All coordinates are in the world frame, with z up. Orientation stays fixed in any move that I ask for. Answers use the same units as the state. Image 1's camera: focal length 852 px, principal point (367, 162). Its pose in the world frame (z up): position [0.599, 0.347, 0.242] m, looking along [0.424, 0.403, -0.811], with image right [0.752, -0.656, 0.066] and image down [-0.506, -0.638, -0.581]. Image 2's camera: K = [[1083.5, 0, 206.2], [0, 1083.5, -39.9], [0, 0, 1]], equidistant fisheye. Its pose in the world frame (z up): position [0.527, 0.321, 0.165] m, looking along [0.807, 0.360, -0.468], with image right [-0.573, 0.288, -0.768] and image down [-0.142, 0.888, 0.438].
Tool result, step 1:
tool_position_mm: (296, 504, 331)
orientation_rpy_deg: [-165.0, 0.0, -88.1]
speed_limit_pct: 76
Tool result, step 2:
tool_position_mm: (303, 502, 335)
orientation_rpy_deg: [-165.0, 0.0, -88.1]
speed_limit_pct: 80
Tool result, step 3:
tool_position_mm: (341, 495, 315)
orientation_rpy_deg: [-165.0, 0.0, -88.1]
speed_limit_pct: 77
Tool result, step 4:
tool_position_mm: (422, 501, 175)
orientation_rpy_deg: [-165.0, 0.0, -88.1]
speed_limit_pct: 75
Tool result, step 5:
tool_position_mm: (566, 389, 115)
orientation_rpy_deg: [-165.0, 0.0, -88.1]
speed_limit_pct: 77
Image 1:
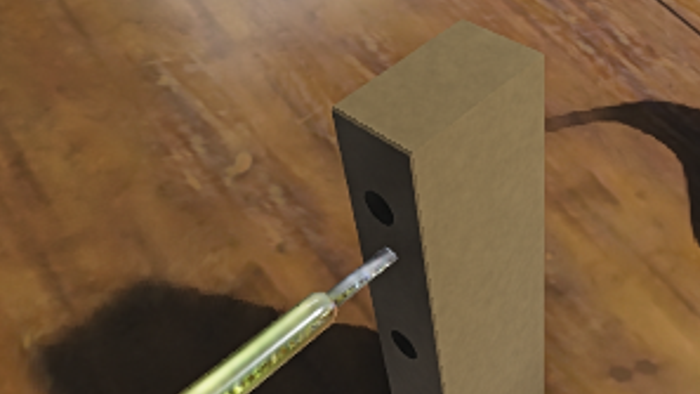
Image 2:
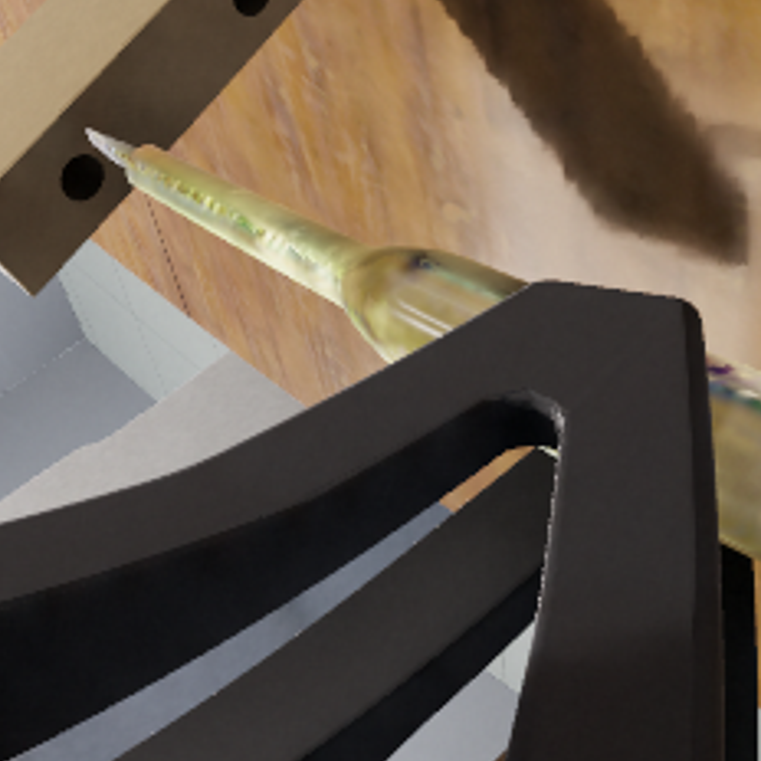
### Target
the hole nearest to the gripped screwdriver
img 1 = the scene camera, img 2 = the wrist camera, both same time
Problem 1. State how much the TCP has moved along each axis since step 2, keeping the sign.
(263, -113, -220)
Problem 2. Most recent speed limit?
77%
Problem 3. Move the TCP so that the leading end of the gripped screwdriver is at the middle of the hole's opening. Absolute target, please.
(569, 396, 118)
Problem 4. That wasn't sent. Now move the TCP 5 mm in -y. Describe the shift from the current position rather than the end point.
(0, -5, 0)
